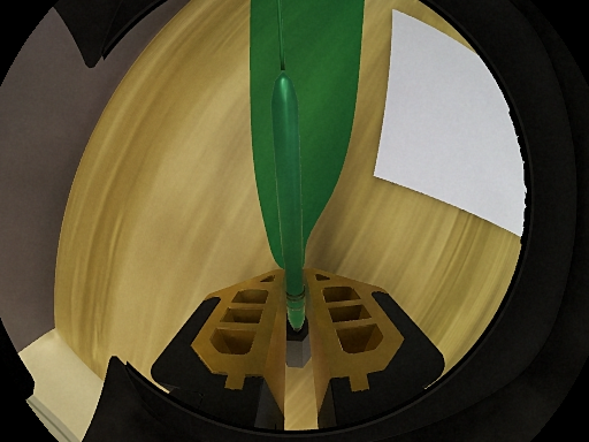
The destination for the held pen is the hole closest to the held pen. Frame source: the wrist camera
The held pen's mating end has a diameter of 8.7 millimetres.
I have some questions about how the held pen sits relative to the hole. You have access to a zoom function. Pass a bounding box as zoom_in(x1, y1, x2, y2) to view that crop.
zoom_in(240, 280, 360, 400)
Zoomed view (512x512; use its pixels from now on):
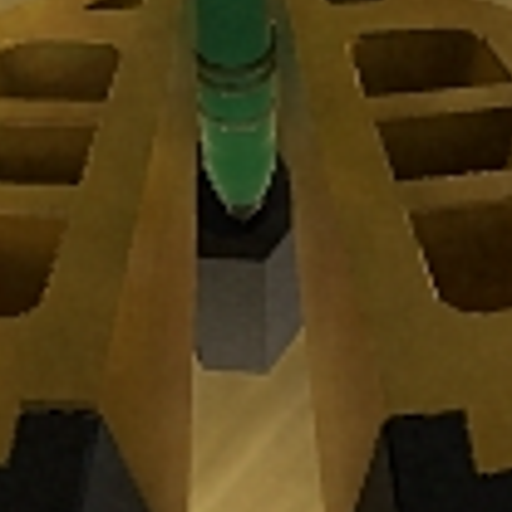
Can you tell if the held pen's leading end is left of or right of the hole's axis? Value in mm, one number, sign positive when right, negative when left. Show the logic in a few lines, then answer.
Leading end at (243, 215), hole at (229, 199)
Gap along the axis ≈ 1.3 mm
Pushed straight in, it lands at (243, 219)
Its miss has a component of 12.8 px right
Scale that way ≈ 7.22 px/mm
Offset = 12.8 / 7.22 = 1.8 mm
Answer: 1.8
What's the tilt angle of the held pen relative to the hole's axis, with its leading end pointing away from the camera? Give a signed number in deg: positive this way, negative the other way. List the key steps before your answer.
If it were straight, the held pen would be seen about 28° from end-on
It's seen about 28° from end-on
Its back end leans 28 - 28 = 0°
Answer: 0
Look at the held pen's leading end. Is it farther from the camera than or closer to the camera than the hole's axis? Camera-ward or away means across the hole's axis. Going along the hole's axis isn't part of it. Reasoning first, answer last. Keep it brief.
Leading end at (243, 215), hole at (229, 199)
Gap along the axis ≈ 1.3 mm
Pushed straight in, it lands at (243, 219)
Its miss has a component of 20.5 px closer to the camera
Scale that way ≈ 6.05 px/mm
Offset = 20.5 / 6.05 = 3.4 mm
Answer: closer
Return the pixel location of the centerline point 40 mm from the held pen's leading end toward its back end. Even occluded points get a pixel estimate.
(232, 42)
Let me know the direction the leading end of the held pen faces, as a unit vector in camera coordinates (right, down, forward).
[0.04, 0.83, 0.56]
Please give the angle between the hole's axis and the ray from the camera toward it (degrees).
29 deg
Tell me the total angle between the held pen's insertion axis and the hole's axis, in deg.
1 deg
